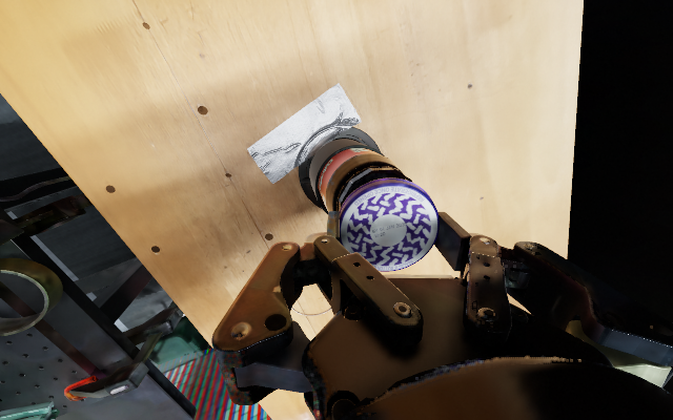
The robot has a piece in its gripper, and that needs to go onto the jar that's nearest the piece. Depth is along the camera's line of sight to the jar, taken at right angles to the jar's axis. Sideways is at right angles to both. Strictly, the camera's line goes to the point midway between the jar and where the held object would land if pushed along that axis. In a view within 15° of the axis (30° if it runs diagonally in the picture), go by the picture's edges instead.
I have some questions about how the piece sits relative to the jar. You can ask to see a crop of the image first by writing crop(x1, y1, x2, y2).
crop(270, 90, 460, 280)
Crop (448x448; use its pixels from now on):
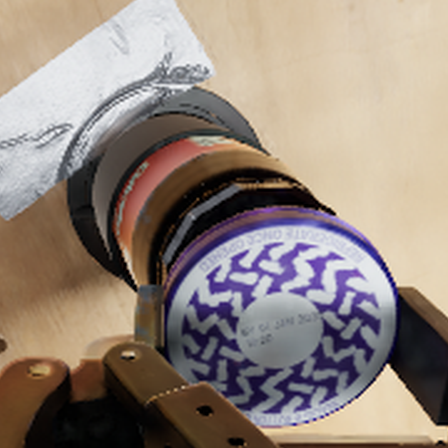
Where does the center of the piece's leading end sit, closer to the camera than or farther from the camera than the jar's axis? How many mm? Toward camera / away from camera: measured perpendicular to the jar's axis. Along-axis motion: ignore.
3.8 mm farther
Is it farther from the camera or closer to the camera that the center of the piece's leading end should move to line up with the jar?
Closer
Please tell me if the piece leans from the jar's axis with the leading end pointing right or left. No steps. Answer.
Right
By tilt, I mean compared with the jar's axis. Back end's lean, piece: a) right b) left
b
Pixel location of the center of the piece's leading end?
(274, 317)
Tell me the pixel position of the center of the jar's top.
(261, 283)
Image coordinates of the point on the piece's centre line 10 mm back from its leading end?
(280, 334)
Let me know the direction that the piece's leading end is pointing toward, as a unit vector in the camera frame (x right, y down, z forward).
[0.01, -0.42, 0.91]
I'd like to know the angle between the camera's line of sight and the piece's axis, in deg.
30
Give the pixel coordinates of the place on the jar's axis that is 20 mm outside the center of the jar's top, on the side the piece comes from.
(287, 309)
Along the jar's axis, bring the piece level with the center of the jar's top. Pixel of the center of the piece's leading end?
(258, 300)
